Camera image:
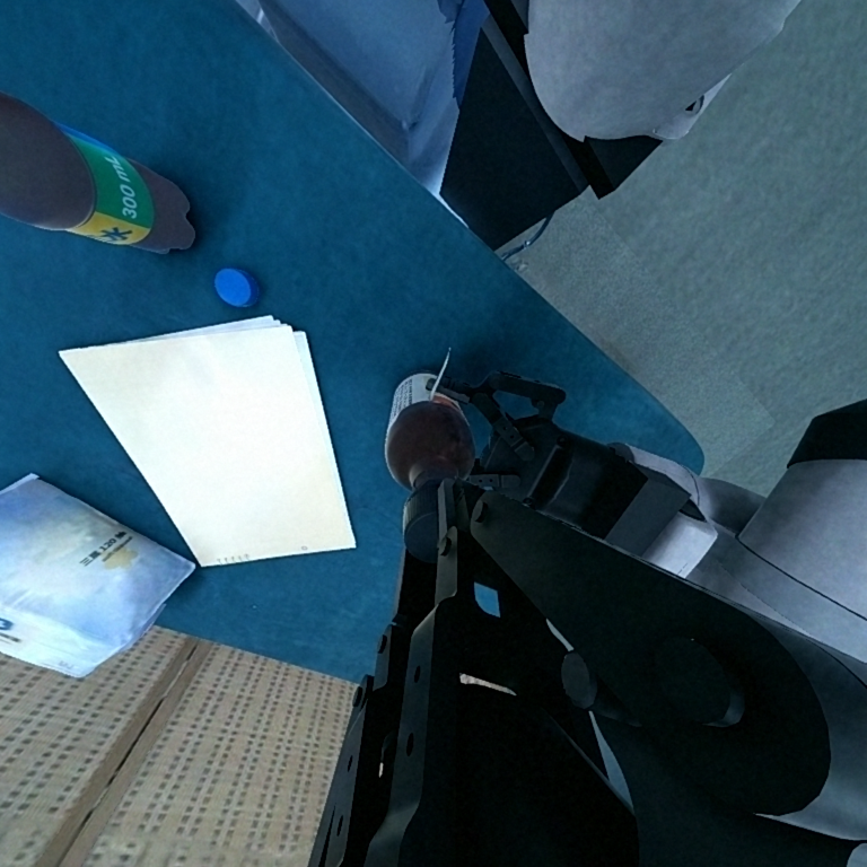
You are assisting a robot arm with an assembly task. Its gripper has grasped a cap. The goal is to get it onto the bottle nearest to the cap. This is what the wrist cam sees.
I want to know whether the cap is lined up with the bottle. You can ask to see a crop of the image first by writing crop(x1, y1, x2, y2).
crop(360, 390, 520, 550)
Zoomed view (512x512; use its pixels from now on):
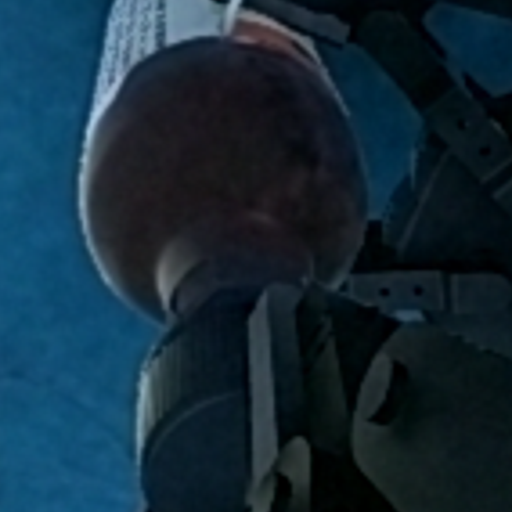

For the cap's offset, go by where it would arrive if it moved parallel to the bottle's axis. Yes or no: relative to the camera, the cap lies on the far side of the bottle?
No

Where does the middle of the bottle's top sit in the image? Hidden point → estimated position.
(244, 333)

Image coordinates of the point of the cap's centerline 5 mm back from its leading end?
(243, 407)

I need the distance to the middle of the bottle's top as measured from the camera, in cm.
16.2 cm

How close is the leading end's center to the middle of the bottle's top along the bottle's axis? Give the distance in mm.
23 mm

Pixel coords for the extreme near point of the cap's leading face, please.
(230, 299)

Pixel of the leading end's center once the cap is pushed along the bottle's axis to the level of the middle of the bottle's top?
(230, 298)

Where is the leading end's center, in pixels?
(241, 384)

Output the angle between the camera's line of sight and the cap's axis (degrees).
38
